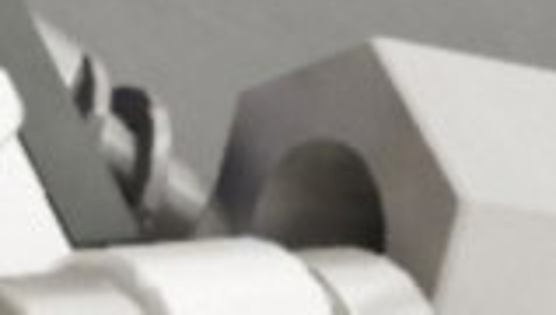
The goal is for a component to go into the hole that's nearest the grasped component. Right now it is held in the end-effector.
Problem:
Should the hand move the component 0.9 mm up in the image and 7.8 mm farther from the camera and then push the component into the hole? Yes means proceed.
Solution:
No. That move goes the wrong way. Tilt the component's rear end 26 degrees down in the image and 17 degrees closer to the camera, pivoting on its leading end. Shift the component 0.9 mm up in the image and 7.8 mm closer to the camera. Then guide it straight in.
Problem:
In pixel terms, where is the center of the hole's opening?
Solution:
(314, 244)
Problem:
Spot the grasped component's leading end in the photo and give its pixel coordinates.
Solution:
(214, 246)
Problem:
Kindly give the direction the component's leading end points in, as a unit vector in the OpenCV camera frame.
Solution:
[0.81, 0.57, 0.13]
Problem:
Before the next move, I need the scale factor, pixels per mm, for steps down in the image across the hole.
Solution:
15.6
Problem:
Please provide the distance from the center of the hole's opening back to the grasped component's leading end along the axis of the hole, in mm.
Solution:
2.2 mm
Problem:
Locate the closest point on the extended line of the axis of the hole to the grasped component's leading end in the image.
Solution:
(287, 241)
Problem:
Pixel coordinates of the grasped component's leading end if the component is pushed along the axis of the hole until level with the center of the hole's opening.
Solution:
(240, 249)
